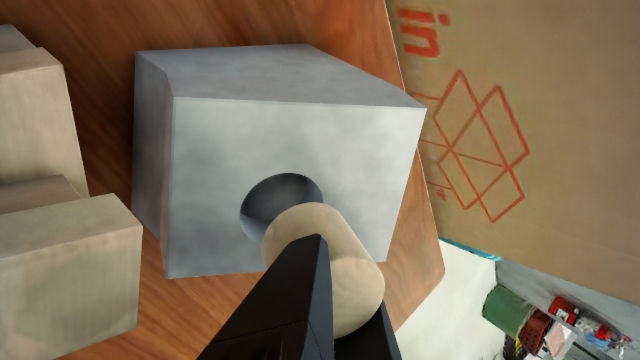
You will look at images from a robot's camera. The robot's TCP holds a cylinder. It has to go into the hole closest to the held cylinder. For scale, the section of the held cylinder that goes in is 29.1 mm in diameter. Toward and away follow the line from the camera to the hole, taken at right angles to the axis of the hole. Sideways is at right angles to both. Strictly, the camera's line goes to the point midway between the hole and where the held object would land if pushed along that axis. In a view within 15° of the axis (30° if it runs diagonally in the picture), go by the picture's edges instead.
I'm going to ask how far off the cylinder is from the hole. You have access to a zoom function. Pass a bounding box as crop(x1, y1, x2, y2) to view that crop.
crop(220, 100, 430, 310)
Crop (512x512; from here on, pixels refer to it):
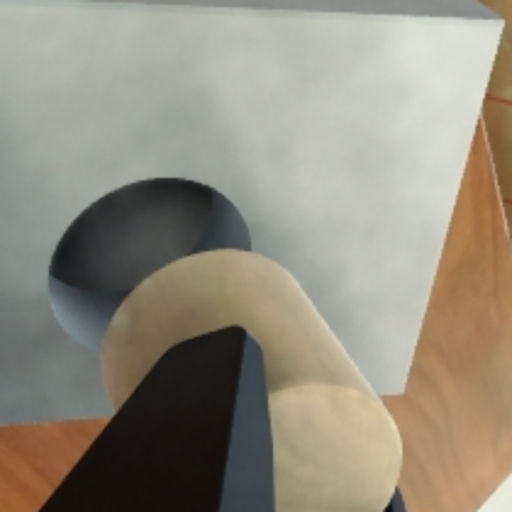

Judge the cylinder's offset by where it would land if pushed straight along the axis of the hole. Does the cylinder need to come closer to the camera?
Yes.

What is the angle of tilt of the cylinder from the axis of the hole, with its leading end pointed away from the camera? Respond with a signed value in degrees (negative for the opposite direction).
0

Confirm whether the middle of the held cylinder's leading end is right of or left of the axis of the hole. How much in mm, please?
1.8 mm right

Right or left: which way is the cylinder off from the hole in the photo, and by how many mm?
Right, 1.8 mm
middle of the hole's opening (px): (152, 270)
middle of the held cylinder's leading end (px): (205, 341)
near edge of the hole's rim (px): (109, 192)
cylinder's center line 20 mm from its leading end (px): (258, 435)
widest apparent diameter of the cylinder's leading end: 218 px
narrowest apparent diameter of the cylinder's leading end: 167 px
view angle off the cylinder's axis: 40°
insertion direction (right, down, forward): [-0.33, -0.47, 0.81]
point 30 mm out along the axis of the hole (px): (219, 396)
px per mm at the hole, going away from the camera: 5.6
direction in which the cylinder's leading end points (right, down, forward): [-0.34, -0.47, 0.81]

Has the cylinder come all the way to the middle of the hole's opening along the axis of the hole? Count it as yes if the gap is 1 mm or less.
no
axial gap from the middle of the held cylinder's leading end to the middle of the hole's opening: 17.6 mm
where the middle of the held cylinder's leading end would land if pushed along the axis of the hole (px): (167, 272)
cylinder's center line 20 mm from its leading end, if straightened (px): (257, 436)
